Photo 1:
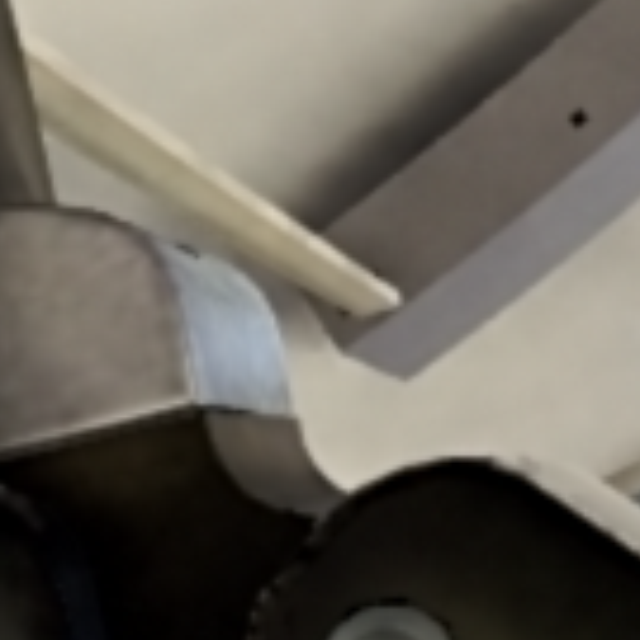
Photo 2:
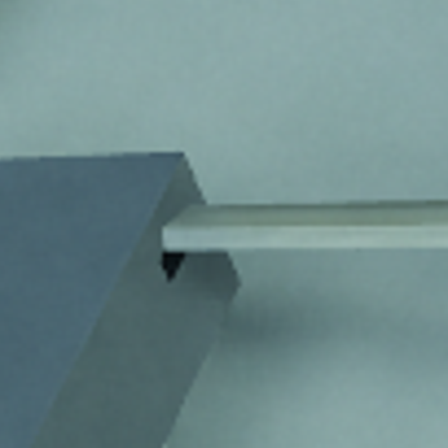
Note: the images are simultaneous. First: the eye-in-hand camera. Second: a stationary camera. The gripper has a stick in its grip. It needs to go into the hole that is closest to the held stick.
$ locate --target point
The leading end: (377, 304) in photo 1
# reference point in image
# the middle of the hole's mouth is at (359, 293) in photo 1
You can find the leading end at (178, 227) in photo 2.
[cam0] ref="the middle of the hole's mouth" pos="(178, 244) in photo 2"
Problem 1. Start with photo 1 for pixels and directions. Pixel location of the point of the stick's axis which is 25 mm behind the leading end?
(333, 275)
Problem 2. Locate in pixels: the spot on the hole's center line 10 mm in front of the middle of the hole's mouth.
(342, 283)
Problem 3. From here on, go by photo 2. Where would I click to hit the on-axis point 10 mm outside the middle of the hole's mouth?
(272, 243)
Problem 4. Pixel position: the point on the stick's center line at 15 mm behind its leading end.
(321, 226)
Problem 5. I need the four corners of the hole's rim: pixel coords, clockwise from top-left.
(187, 206), (197, 230), (170, 284), (159, 260)
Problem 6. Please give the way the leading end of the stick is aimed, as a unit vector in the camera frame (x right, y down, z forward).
[-0.85, -0.01, 0.53]
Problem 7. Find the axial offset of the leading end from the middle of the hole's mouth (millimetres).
2
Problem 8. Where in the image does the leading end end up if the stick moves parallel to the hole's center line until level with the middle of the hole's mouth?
(161, 228)
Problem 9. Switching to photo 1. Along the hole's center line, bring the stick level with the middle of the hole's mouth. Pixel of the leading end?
(380, 306)
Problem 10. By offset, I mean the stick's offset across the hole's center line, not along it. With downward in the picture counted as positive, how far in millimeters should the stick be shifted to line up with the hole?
-3 mm
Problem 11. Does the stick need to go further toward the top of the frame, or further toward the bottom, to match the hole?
Further toward the top
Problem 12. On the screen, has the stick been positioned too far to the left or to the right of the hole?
It has been positioned too far to the right.
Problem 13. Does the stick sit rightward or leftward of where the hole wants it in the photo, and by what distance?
Rightward, 3 mm
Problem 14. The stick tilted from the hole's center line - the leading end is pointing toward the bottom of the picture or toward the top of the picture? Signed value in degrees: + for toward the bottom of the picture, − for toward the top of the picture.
0
